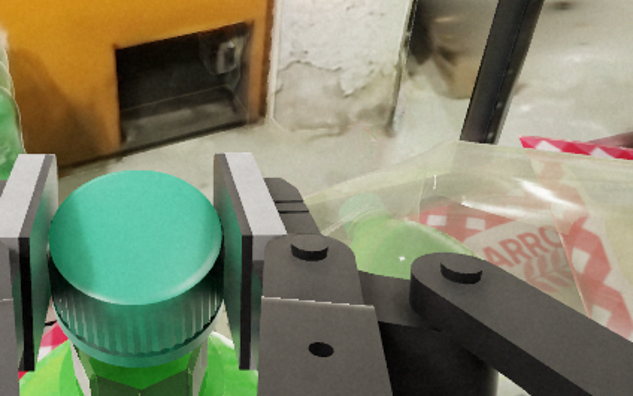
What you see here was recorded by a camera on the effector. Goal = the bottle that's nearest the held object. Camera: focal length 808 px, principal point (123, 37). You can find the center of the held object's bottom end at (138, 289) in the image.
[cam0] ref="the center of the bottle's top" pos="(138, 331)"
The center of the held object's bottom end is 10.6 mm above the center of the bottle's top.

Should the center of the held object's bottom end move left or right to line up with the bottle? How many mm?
left, 0.4 mm
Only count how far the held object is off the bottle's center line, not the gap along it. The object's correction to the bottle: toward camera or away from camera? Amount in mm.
Toward camera, 1.5 mm.
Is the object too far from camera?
Yes
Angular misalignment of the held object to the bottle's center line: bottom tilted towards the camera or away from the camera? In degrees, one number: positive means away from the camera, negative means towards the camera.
0
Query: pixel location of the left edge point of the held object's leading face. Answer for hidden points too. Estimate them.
(52, 294)
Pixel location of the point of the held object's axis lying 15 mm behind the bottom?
(135, 234)
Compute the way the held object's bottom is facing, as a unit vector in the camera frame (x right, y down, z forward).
[0.05, 0.81, 0.58]
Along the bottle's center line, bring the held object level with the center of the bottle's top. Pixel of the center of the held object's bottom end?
(140, 324)
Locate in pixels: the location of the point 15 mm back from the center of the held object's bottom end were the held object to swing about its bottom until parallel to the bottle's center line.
(134, 234)
